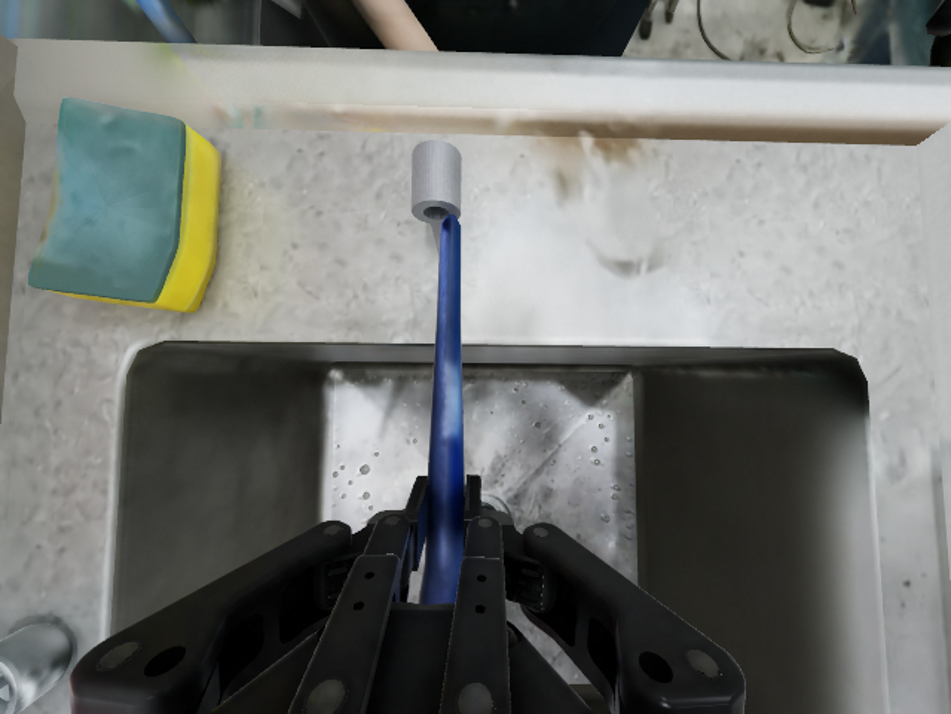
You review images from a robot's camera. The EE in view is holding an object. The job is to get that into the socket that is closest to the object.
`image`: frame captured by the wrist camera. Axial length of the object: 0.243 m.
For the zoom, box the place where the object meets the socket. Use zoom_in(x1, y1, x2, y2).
zoom_in(370, 190, 520, 340)
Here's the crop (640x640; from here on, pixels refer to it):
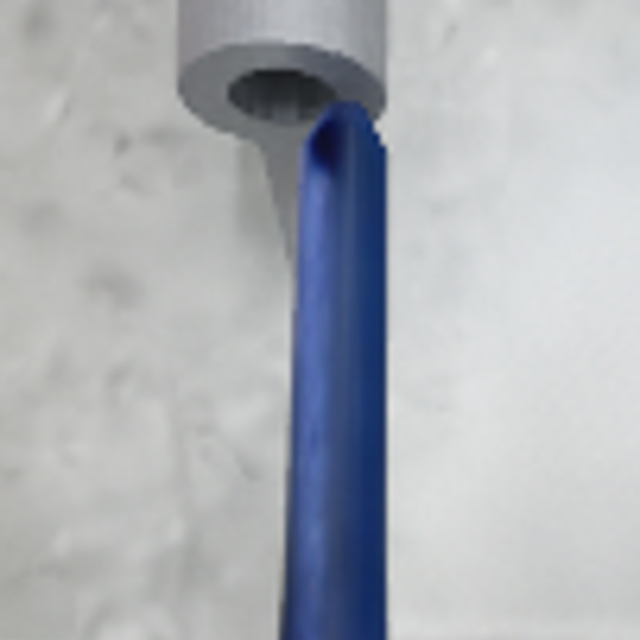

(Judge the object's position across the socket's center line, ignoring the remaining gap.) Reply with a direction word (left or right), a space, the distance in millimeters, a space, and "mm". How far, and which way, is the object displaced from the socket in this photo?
right 6.9 mm

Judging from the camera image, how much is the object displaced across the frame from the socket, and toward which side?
6.9 mm toward the right

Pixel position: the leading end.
(345, 112)

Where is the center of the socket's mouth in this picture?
(283, 97)

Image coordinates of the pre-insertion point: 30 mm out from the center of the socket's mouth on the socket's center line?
(279, 362)

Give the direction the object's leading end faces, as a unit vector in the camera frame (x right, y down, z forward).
[0.01, -1.00, 0.03]

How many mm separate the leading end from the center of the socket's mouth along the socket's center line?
1.7 mm

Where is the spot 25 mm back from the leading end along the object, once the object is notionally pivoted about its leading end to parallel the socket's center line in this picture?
(342, 333)

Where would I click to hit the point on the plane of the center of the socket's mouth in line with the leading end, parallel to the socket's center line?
(345, 98)
